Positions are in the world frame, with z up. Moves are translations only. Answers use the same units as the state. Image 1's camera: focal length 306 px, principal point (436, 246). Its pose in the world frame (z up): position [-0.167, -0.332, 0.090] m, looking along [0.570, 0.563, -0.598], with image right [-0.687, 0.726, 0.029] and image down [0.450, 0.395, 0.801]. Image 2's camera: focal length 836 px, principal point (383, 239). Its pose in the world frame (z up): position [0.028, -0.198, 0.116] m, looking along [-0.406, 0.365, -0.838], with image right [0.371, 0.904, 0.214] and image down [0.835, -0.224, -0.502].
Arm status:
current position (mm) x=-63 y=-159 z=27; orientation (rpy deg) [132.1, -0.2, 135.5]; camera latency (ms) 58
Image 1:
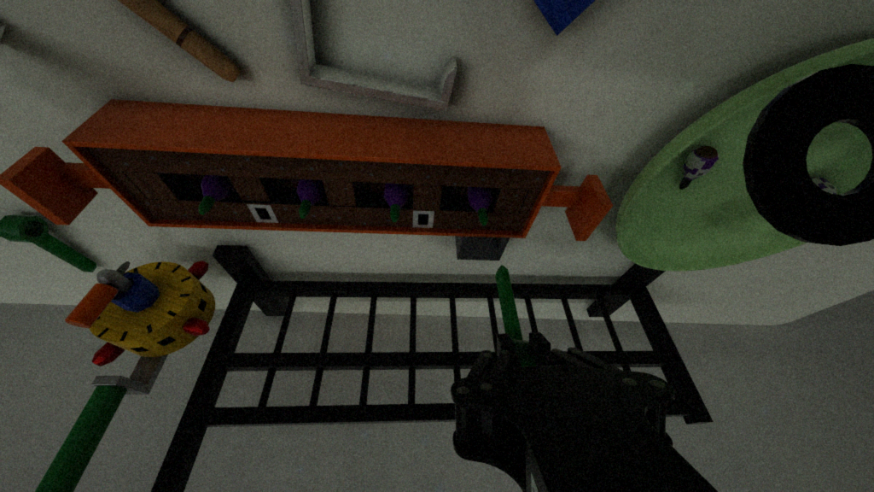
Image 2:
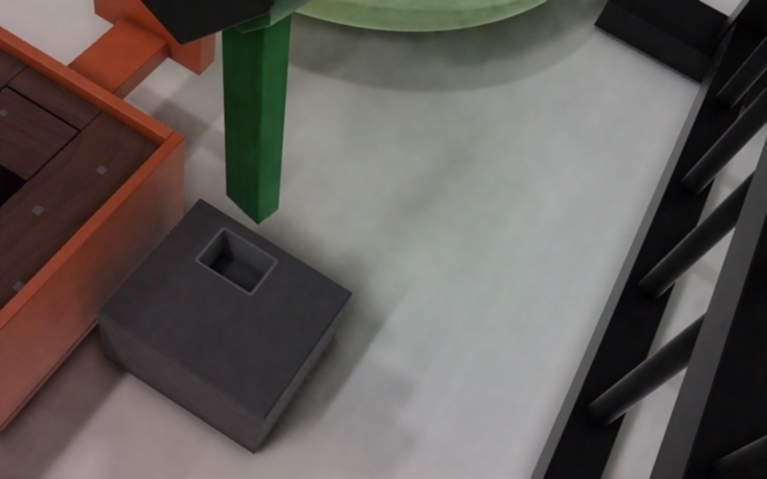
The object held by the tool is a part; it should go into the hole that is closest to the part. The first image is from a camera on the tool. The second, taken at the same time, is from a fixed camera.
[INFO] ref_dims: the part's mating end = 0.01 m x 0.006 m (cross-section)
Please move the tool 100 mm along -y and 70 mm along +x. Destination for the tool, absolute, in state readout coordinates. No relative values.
x=7 y=-259 z=27

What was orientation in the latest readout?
[132.1, -0.2, 135.5]
